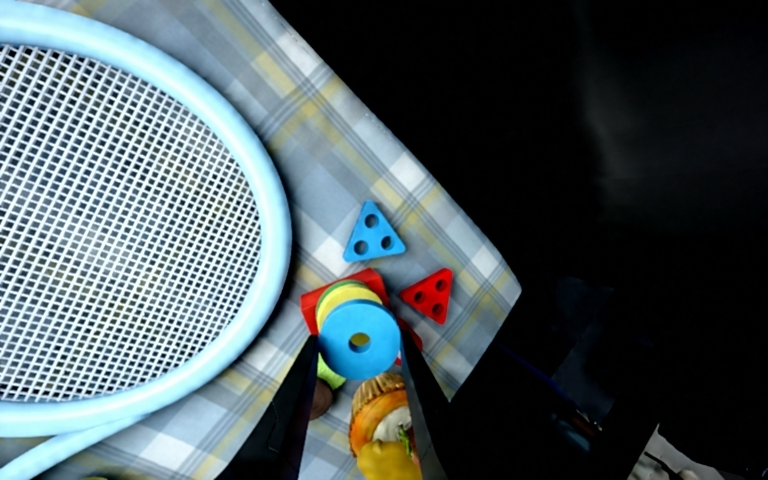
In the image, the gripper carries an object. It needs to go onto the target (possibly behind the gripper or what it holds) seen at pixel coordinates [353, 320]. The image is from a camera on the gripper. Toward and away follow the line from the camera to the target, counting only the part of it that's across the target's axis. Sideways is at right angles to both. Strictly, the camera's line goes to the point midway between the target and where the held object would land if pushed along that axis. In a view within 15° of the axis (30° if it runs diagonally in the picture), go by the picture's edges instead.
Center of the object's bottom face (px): (360, 335)
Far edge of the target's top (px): (365, 347)
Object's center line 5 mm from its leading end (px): (360, 340)
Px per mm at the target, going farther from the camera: 1.4
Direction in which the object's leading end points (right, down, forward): [-0.07, -0.16, 0.98]
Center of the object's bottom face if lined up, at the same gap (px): (361, 338)
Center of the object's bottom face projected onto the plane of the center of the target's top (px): (351, 317)
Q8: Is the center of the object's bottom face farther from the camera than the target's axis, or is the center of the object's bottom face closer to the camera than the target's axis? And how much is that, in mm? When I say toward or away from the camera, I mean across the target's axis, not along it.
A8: 2 mm closer
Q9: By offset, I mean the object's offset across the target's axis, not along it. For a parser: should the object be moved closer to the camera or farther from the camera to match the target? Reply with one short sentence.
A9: It should be moved farther from the camera.
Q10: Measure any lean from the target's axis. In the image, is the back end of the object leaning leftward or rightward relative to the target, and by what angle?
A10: Leftward, 13°
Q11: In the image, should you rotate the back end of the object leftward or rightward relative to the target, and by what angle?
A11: Rightward, 13°
